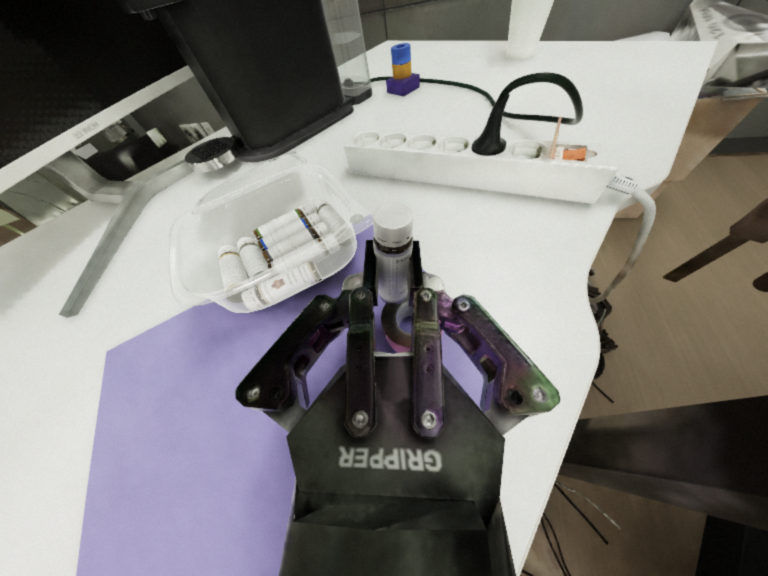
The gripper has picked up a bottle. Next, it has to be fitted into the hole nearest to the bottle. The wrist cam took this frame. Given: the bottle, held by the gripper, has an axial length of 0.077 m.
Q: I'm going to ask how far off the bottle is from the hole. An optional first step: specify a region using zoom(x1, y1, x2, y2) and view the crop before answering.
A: zoom(290, 160, 470, 340)
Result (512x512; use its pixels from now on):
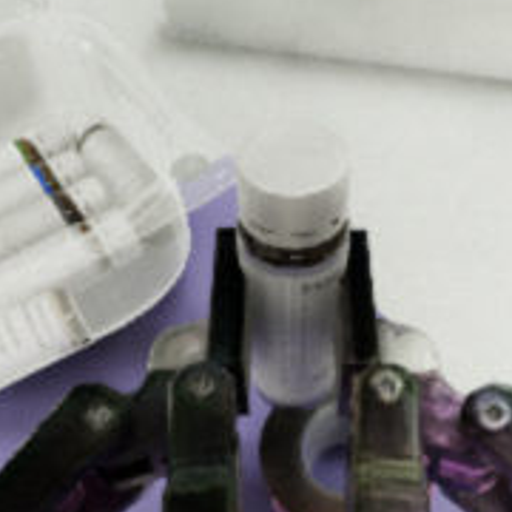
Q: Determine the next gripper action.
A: Swing the bottle's upper end 6 deg left, pivoting on its bottom. Move the bottle 1.2 cm right and 1.6 cm towards the camera. Then guide it straight in.
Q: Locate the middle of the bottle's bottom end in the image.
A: (292, 376)
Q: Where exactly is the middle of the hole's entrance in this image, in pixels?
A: (347, 447)
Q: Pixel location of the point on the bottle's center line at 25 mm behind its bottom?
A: (292, 323)
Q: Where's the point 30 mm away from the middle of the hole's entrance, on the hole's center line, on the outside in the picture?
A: (342, 394)
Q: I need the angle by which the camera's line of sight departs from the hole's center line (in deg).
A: 26
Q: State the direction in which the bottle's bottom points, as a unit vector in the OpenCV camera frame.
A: [0.03, 0.54, 0.84]
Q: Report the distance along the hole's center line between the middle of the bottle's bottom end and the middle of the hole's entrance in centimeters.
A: 1.7 cm
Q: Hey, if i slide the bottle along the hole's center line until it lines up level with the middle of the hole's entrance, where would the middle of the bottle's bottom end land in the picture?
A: (298, 406)
